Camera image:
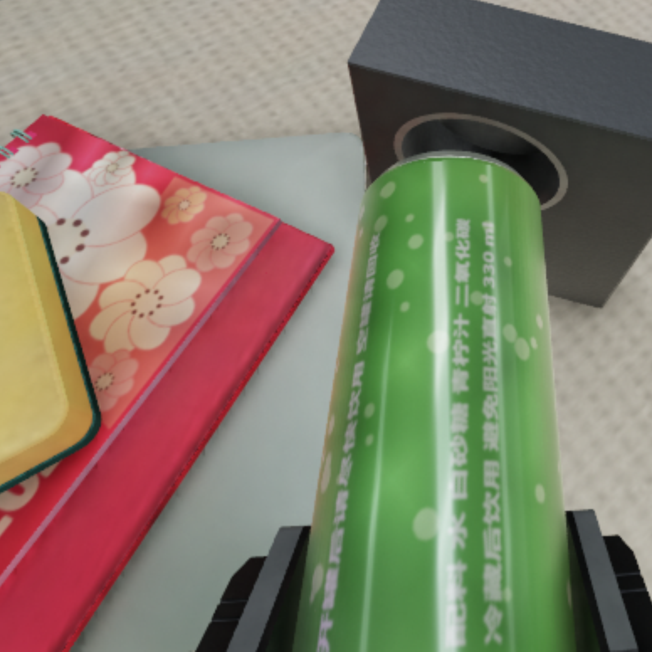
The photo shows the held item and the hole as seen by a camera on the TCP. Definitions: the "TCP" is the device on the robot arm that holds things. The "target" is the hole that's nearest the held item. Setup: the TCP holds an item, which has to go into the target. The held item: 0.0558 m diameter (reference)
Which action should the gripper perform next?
Tilt the item's rear end 14° left and 8° away from the camera, pivoting on its leading end. Shift the item 6 mm right and 18 mm away from the camera. Then guide it straight in.
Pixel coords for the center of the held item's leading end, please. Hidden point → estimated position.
(452, 195)
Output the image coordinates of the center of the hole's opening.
(479, 168)
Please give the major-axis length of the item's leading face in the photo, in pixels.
155
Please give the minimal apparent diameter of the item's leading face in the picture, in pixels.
87
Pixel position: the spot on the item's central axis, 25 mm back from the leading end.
(449, 266)
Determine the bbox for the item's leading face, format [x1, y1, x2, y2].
[373, 147, 528, 234]
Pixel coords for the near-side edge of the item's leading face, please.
(463, 148)
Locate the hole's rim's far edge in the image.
(467, 203)
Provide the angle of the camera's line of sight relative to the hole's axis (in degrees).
60
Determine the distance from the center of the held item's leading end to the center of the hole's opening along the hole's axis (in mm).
22
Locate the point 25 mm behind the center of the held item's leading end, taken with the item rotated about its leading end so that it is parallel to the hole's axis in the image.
(428, 267)
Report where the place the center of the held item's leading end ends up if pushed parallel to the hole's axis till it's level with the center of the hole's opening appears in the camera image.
(471, 139)
